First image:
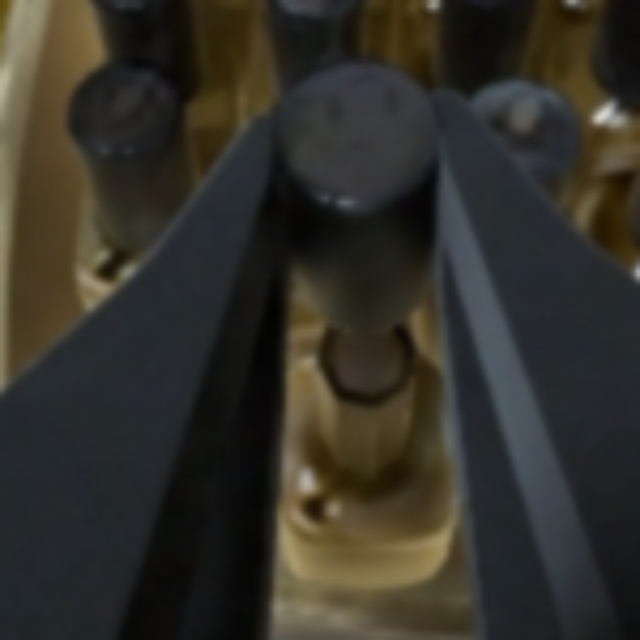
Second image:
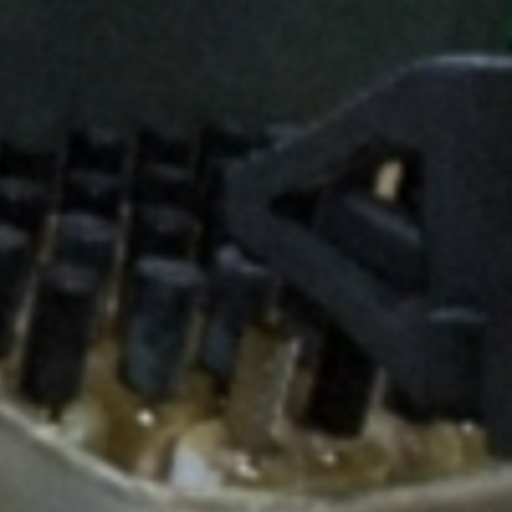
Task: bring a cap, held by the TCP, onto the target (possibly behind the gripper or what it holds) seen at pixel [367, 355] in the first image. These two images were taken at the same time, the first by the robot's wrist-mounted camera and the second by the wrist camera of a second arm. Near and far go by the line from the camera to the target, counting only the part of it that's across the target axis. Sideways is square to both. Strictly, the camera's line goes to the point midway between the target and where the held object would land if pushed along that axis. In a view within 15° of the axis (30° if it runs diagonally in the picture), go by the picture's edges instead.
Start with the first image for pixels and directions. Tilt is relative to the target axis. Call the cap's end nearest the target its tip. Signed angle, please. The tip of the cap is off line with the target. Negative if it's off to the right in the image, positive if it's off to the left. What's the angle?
-1.8°

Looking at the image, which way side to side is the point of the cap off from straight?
Right

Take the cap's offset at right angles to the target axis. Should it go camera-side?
Yes.

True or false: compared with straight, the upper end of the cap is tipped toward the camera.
True
